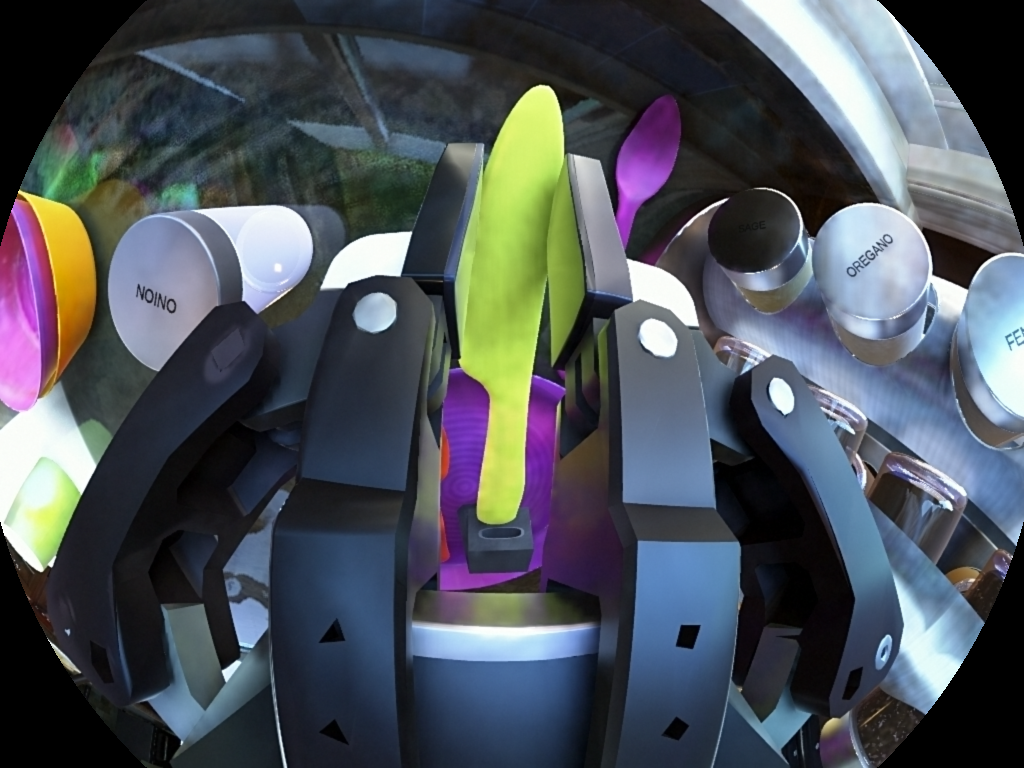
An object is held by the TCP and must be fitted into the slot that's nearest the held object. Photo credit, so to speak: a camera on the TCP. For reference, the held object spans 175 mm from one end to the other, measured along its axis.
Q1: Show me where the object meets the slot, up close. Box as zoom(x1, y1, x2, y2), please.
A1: zoom(430, 390, 600, 560)
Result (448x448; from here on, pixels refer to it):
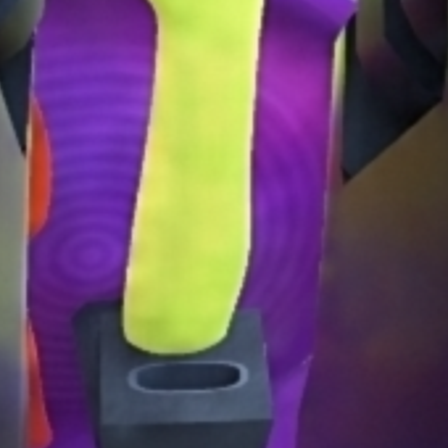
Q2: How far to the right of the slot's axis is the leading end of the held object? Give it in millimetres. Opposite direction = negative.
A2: -3.1
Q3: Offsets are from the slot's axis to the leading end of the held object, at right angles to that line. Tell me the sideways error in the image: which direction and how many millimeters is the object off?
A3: Left, 3.1 mm
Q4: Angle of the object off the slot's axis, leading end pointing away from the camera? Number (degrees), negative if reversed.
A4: +5
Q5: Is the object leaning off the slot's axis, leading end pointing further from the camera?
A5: Yes
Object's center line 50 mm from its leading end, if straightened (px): [189, 184]
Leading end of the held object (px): [175, 348]
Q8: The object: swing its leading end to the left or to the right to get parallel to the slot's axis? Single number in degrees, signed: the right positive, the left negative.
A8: +1
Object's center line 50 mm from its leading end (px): [189, 209]
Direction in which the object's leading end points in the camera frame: [-0.08, 0.72, 0.69]
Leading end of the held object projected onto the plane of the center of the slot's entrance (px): [173, 373]
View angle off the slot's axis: 28 degrees
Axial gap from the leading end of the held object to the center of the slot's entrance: 10.2 mm
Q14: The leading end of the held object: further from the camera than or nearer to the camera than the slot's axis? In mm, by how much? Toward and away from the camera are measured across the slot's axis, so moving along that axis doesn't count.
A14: Further, 0.4 mm
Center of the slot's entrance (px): [188, 376]
